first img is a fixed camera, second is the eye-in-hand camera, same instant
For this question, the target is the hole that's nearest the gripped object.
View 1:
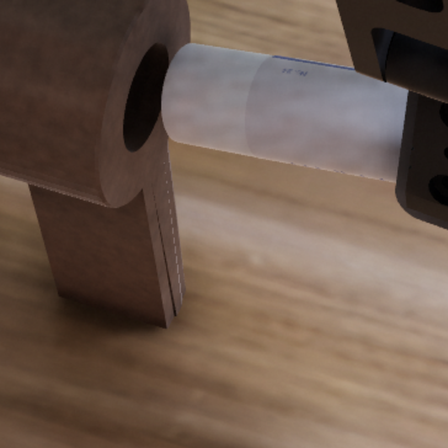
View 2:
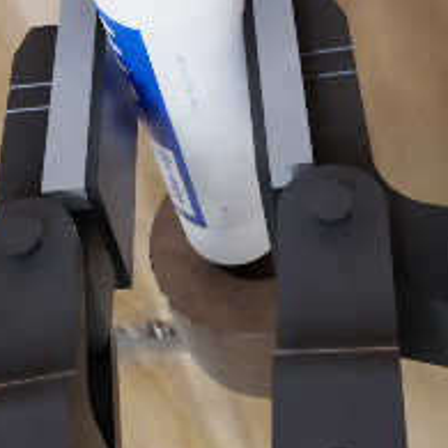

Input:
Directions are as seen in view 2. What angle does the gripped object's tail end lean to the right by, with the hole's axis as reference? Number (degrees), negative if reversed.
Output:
+1

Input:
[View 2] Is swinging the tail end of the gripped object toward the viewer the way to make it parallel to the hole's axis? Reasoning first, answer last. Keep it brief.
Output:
If it were straight, the gripped object would be seen about 34° from end-on
It's seen about 23° from end-on
Its tail end leans 34 - 23 = 11° toward the viewer, so its leading end points away from the viewer
Answer: no

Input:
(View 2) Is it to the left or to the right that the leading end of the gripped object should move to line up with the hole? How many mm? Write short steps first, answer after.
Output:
Leading end at (233,217), hole at (259,230)
Gap along the axis ≈ 5.9 mm
Pushed straight in, it lands at (239,234)
Its miss has a component of 20.0 px to the left
Scale that way ≈ 5.45 px/mm
Offset = 20.0 / 5.45 = 3.7 mm
Answer: right, 3.7 mm
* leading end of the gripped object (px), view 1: (184,92)
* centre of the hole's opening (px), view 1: (146,97)
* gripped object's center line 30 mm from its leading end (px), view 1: (335,118)
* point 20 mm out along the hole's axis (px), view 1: (249,126)
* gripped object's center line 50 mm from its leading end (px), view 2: (195,83)
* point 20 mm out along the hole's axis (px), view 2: (239,167)
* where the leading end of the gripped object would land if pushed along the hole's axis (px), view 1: (154,84)
